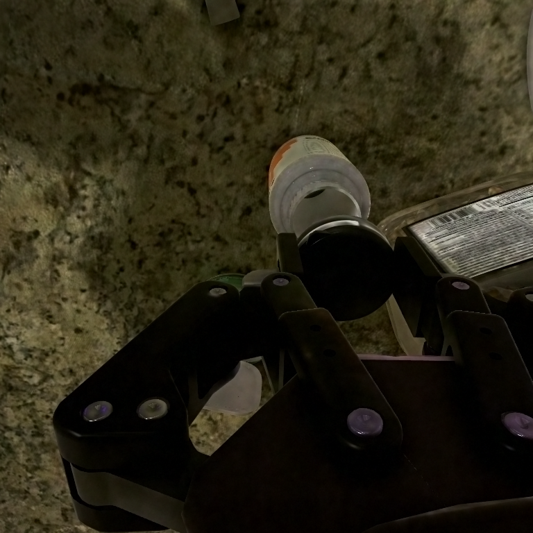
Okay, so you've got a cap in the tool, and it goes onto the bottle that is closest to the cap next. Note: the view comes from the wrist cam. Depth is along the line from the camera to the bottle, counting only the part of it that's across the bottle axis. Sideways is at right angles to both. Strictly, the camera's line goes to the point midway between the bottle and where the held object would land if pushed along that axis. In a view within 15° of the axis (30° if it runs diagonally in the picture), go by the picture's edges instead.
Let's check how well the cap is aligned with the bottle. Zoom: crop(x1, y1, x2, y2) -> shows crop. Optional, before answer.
crop(200, 130, 420, 350)
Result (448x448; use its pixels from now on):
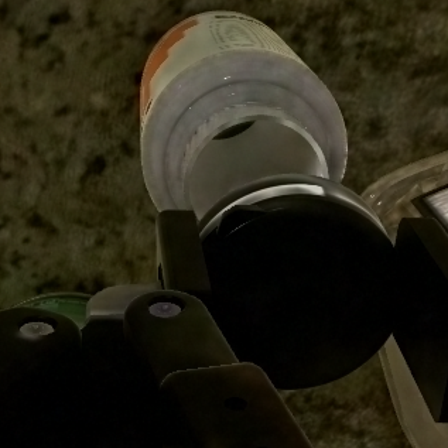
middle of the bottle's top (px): (255, 186)
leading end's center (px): (285, 268)
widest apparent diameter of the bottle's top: 147 px
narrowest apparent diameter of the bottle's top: 135 px
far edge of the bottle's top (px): (280, 248)
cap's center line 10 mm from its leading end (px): (292, 292)
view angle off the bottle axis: 19 degrees
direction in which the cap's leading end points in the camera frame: [0.02, -0.47, 0.88]
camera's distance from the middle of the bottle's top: 19.6 cm
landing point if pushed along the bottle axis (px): (268, 223)
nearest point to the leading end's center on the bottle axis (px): (271, 226)

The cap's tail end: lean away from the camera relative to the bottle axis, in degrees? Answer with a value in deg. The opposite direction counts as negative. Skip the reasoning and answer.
4

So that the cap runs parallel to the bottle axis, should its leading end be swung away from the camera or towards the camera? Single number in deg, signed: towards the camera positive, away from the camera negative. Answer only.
-4

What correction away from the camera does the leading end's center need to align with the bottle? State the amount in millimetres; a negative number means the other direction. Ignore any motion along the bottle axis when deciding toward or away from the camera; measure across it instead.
-9.2

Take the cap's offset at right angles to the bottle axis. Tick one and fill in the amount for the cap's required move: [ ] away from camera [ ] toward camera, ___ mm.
Toward camera, 9.2 mm
